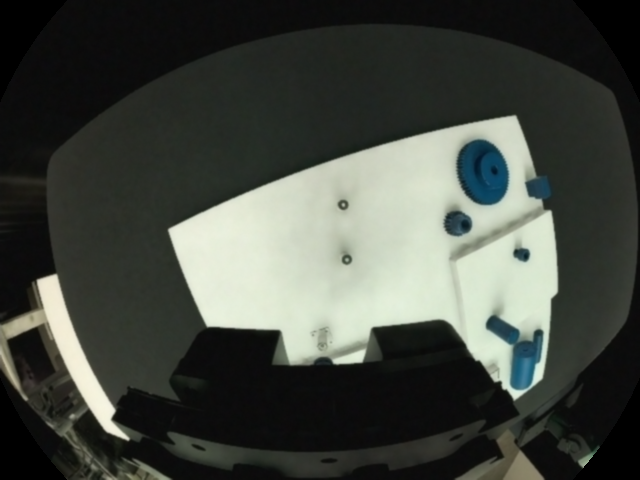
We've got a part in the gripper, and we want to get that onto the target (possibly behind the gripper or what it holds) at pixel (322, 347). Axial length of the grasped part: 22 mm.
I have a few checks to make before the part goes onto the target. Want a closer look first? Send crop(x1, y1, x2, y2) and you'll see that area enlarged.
crop(290, 290, 390, 390)
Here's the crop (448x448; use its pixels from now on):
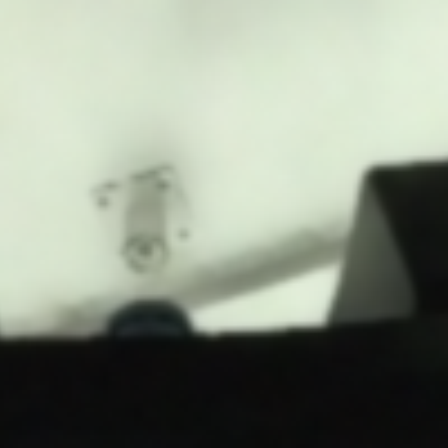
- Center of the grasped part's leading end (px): (148, 333)
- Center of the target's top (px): (145, 256)
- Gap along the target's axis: 35.0 mm
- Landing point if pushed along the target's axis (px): (145, 225)

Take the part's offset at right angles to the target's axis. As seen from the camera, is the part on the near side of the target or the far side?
near

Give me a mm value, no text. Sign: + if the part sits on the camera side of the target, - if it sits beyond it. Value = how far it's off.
6.6

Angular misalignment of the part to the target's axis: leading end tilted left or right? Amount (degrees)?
Unclear from this view: probably between 14 degrees left and 14 degrees right. A closer look or another angle would help.

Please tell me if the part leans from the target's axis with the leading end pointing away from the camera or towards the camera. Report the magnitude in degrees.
Unclear from this view: somewhere between 7 degrees towards and 21 degrees away. A closer look or another angle would help.
